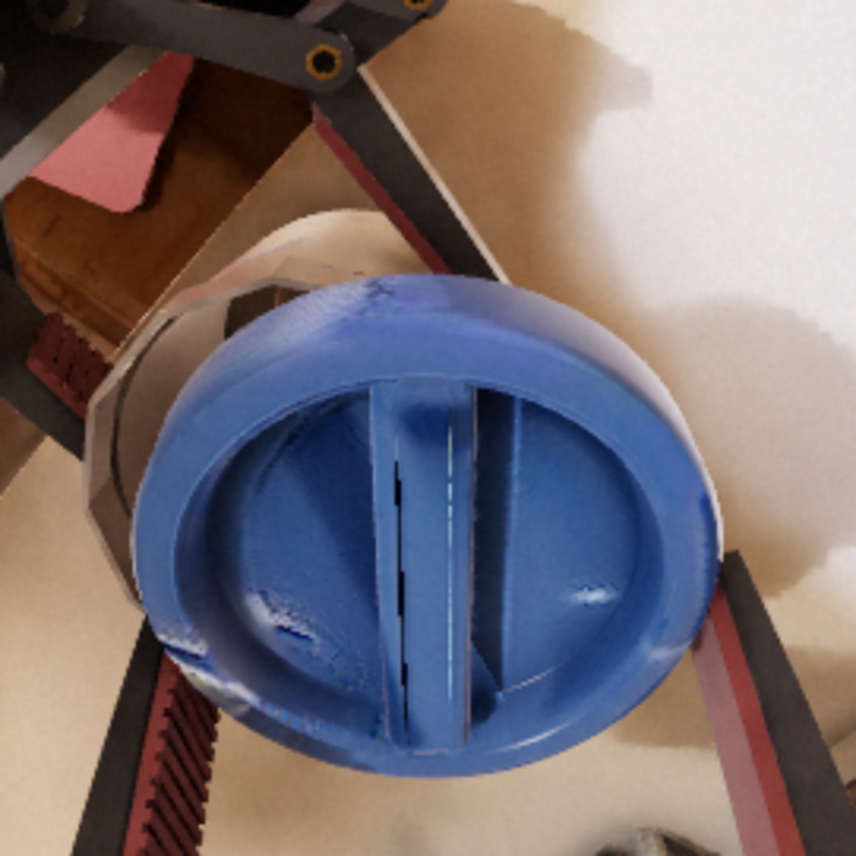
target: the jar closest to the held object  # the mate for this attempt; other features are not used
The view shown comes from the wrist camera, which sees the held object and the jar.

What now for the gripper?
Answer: Swing the held object's back end 3° left and 9° towards the camera, pivoting on its leading end. Move the held object 21 mm left and 5 mm away from the camera. Then push it straight on.

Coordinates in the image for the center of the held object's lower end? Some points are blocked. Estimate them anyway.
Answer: (424, 524)

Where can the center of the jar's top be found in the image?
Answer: (297, 503)

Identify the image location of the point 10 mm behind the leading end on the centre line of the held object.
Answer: (424, 564)

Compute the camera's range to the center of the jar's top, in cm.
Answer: 16.8 cm

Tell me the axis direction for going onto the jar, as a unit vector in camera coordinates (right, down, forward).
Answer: [-0.02, -0.29, 0.96]

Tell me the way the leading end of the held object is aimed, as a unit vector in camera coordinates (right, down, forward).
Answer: [-0.04, -0.44, 0.90]

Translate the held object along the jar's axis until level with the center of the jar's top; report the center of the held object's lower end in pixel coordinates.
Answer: (426, 500)

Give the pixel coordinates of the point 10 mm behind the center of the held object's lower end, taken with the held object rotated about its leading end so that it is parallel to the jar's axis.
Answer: (423, 555)
